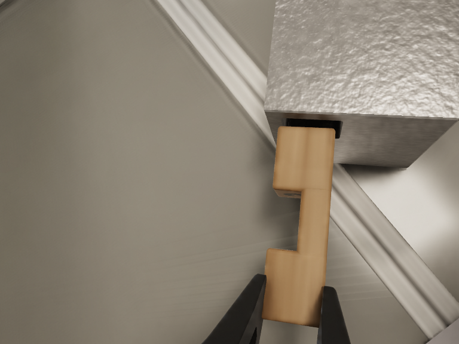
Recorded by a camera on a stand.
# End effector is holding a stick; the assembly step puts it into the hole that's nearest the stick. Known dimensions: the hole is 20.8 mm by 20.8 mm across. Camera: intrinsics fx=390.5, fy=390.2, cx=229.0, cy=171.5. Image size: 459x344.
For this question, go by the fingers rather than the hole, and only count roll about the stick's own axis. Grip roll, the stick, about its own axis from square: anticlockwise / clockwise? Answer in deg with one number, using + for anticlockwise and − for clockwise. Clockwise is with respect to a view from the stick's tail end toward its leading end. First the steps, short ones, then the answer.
Across its leading end, its midline runs from (280, 133) to (334, 135)
Square in the fingers, that would run from (280, 133) to (334, 135)
So it's rolled about 0°
So: 0
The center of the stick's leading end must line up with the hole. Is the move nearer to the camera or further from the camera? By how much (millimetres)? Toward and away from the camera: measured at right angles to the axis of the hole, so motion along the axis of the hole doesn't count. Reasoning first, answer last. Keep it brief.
Leading end at (306, 134), hole at (311, 128)
Gap along the axis ≈ 3.6 mm
Pushed straight in, it lands at (307, 124)
Its miss has a component of 3.9 px nearer to the camera
Scale that way ≈ 0.88 px/mm
Offset = 3.9 / 0.88 = 4.4 mm
So: 4.4 mm further
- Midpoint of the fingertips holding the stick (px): (293, 292)
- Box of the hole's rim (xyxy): [280, 117, 343, 138]
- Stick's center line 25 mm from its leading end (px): (301, 205)
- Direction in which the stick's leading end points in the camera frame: [0.11, -0.98, 0.18]
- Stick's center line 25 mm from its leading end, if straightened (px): (300, 205)
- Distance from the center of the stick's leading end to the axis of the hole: 4.7 mm
